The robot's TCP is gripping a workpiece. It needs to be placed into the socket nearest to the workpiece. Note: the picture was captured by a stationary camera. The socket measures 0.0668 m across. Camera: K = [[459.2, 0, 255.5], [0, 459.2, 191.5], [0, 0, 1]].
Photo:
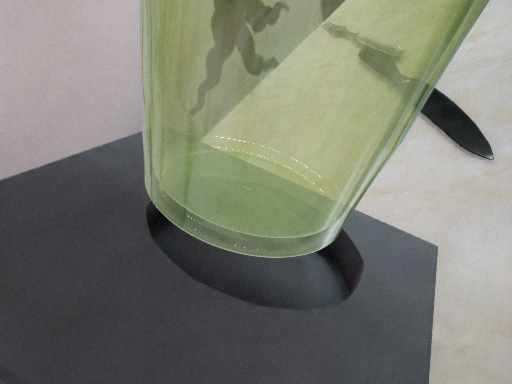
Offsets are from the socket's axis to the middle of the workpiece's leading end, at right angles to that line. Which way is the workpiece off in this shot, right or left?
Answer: It's off to the left.
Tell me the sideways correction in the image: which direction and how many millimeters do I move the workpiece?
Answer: Right, 7 mm
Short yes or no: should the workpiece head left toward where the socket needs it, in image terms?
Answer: No
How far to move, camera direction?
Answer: 7 mm toward the camera.
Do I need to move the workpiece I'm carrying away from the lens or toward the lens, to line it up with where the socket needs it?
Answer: I need to move it toward the lens.
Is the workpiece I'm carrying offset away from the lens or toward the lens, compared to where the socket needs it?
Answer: It's offset away from the lens.
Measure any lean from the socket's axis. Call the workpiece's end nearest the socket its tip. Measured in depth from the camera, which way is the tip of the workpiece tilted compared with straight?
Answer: Away from the camera
